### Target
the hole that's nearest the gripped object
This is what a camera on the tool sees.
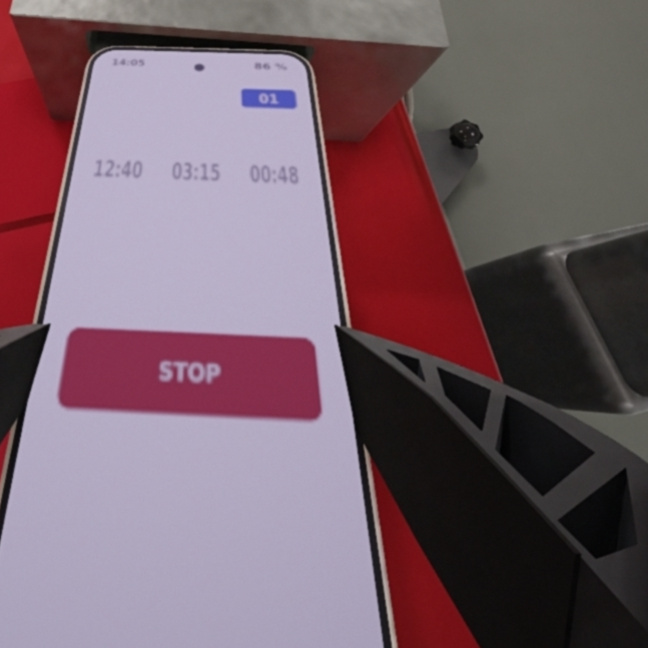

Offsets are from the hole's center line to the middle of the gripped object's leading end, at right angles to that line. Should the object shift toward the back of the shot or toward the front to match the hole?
Toward the back

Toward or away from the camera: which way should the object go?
Away from the camera

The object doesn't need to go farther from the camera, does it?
Yes, it does.

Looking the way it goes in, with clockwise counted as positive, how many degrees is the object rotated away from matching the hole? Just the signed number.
-4

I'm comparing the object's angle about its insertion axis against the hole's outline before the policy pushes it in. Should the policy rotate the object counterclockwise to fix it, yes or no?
No.

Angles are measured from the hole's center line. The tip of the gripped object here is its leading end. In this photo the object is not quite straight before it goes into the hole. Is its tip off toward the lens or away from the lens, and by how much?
Away from the lens, 9°
